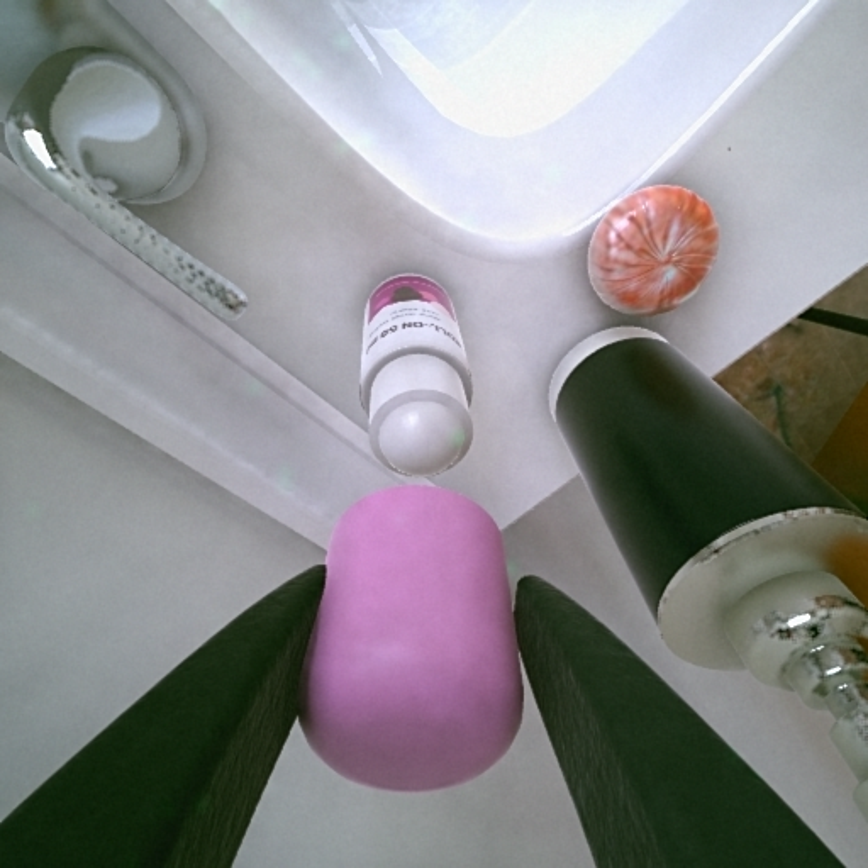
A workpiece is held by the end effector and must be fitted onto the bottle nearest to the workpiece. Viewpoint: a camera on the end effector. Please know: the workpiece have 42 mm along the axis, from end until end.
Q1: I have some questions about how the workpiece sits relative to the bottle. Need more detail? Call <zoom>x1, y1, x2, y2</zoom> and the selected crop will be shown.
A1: <zoom>200, 370, 610, 780</zoom>
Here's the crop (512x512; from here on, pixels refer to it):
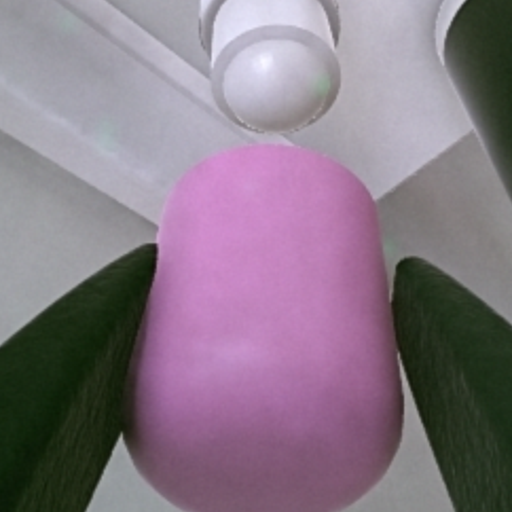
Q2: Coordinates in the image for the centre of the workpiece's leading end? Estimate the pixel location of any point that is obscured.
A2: [270, 228]
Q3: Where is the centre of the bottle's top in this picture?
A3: [279, 110]
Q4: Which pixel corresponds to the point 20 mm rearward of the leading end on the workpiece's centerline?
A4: [266, 328]
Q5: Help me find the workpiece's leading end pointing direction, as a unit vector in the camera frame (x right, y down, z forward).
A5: [0.00, -0.53, 0.85]
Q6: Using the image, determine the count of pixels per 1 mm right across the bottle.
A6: 4.6
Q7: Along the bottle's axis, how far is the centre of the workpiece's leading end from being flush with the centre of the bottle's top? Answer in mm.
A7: 36.4 mm
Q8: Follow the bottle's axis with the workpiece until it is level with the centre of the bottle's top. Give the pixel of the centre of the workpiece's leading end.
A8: [262, 105]
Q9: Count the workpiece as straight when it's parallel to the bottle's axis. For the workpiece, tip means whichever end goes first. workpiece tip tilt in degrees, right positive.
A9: 4
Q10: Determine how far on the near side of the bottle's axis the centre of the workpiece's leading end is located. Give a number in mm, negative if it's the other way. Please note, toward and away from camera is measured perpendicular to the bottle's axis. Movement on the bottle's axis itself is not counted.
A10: +1.7
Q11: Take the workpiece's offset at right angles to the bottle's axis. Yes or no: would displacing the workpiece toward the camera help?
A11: No
